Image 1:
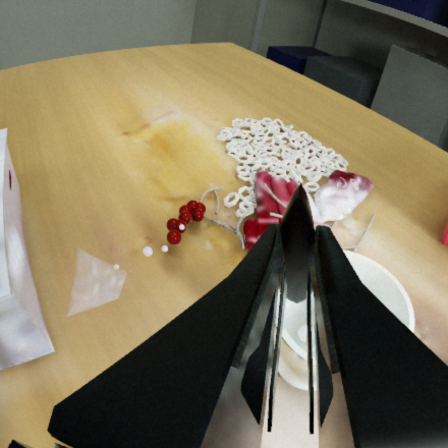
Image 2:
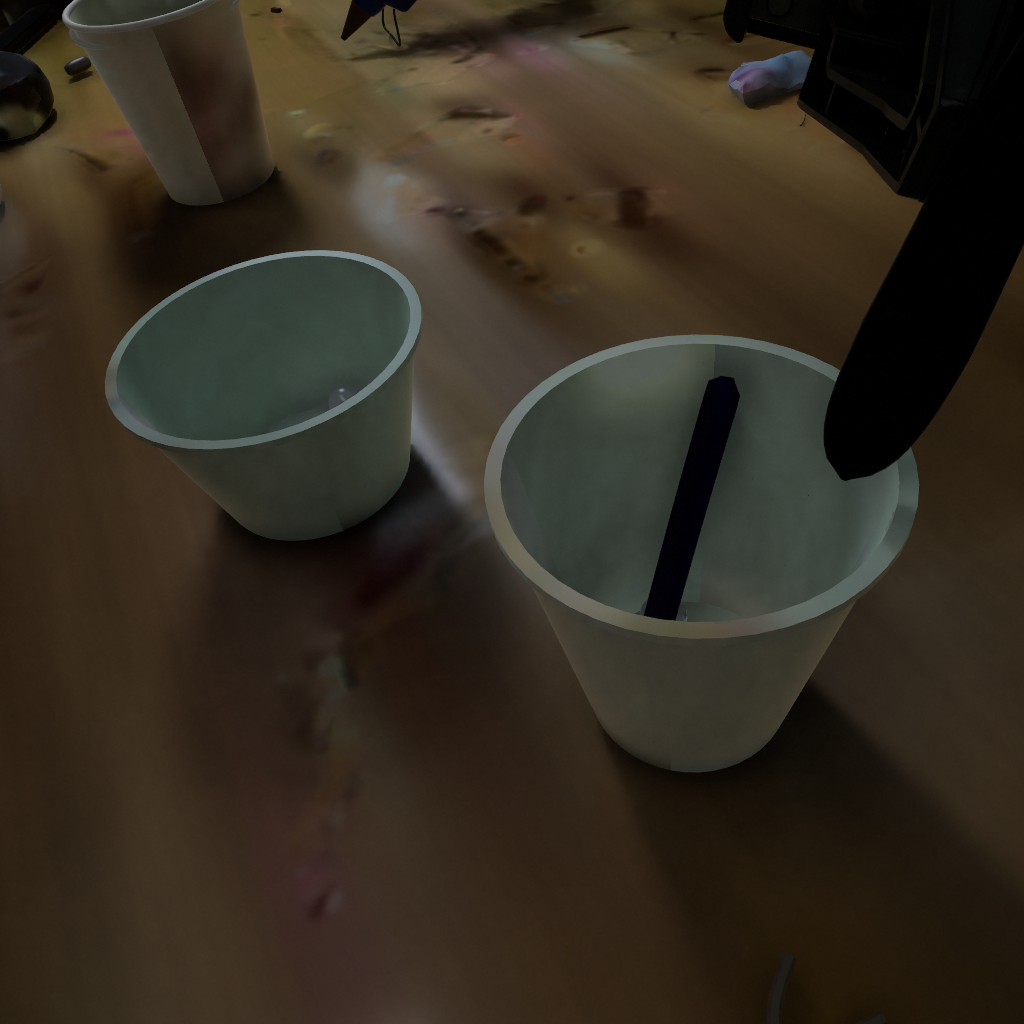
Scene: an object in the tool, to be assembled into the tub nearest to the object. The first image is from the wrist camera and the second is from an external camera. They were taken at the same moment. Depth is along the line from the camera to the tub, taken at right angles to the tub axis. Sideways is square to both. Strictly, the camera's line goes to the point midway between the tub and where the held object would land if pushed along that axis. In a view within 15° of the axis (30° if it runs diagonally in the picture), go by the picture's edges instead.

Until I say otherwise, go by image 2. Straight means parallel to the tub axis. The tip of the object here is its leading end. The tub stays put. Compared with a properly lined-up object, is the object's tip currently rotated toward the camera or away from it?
The tip is rotated 11° toward the camera.

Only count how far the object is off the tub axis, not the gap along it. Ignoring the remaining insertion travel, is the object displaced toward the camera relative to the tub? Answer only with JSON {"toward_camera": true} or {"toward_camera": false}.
{"toward_camera": true}

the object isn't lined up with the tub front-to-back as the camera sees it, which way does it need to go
back, away from the camera

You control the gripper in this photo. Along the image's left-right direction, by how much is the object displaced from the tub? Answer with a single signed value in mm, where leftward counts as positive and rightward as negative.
-25 mm

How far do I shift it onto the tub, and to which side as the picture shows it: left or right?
25 mm to the left

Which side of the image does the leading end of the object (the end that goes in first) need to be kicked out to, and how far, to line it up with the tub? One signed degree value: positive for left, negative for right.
-14°

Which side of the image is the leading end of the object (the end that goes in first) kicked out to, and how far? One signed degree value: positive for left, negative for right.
14°

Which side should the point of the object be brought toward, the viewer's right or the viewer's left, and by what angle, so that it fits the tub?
The viewer's right, 14°
